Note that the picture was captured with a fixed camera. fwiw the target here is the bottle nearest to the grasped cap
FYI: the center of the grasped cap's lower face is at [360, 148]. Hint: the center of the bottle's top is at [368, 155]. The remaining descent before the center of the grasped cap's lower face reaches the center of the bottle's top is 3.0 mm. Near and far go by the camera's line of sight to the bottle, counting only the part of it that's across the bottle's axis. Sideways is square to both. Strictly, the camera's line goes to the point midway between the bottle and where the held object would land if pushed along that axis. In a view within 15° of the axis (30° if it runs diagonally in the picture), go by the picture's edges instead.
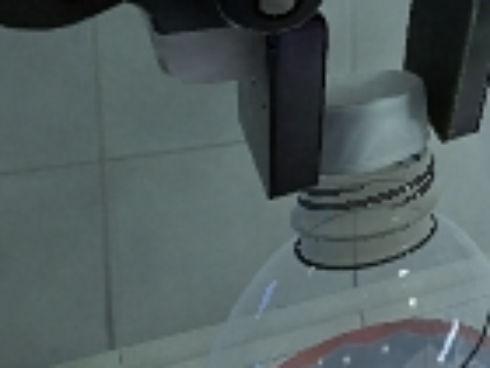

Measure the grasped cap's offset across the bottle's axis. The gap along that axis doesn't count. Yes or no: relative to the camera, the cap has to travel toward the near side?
No
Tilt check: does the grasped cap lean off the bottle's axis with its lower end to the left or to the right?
Right
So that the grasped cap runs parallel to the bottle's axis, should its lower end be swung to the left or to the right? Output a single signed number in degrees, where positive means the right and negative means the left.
-4
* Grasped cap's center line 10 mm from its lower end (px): [356, 100]
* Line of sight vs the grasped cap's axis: 70 degrees
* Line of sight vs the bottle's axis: 70 degrees
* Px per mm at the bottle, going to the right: 5.5
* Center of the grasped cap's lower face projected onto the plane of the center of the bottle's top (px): [361, 162]
